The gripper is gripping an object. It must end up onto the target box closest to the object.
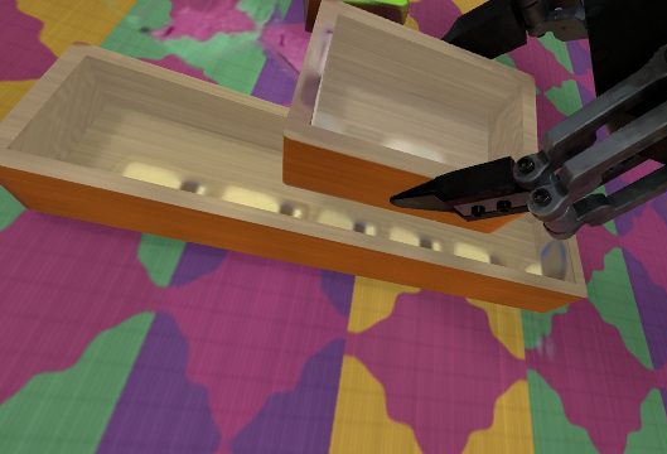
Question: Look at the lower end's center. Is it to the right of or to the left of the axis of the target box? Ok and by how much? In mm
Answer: right, 11.2 mm
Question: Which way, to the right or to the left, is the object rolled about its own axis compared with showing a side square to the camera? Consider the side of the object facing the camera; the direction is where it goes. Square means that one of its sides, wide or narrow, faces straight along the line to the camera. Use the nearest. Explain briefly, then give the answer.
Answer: Across its lower end, its midline runs from x=299, y=117 to x=492, y=174
Square to the camera, that would run from x=313, y=91 to x=487, y=201
So it's rolled about 19° to the right
Final answer: right
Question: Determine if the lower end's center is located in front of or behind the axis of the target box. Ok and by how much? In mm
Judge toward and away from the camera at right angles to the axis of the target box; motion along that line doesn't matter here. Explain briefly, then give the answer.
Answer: Lower end at x=403, y=148, target box at x=361, y=183
Gap along the axis ≈ 22.7 mm
Pushed straight on, it lands at x=389, y=172
Its miss has a component of 22.7 px away from the viewer
Scale that way ≈ 1.37 px/mm
Offset = 22.7 / 1.37 = 16.6 mm
Final answer: behind, 16.6 mm
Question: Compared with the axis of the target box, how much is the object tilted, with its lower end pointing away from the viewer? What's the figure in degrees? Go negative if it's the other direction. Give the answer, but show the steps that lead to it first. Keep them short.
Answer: If it were straight, the object would be seen about 45° from end-on
It's seen about 37° from end-on
Its tail end leans 45 - 37 = 8° toward the viewer, so its lower end points away from the viewer
Final answer: 8
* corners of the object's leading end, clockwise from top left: x=315, y=61, x=493, y=121, x=491, y=235, x=280, y=184
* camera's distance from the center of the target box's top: 19.6 cm
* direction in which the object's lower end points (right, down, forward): [-0.32, 0.32, 0.89]
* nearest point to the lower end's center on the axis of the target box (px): x=373, y=158
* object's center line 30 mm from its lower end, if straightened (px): x=426, y=106
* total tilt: 8 degrees
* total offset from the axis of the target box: 20.0 mm
